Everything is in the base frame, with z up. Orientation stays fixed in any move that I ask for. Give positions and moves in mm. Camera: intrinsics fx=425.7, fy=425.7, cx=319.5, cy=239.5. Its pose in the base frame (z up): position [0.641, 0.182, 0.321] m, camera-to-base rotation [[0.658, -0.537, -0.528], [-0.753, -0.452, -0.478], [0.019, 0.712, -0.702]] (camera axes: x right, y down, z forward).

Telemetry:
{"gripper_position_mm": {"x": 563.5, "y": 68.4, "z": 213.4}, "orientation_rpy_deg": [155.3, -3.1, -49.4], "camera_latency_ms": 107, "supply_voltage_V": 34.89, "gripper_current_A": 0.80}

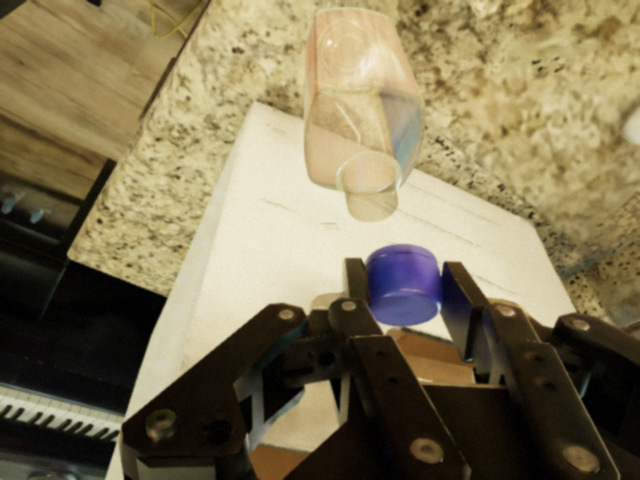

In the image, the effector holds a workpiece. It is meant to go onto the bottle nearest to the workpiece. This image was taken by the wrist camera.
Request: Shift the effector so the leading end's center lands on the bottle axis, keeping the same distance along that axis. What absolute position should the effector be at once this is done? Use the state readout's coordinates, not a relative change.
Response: {"x": 562.4, "y": 78.7, "z": 213.4}
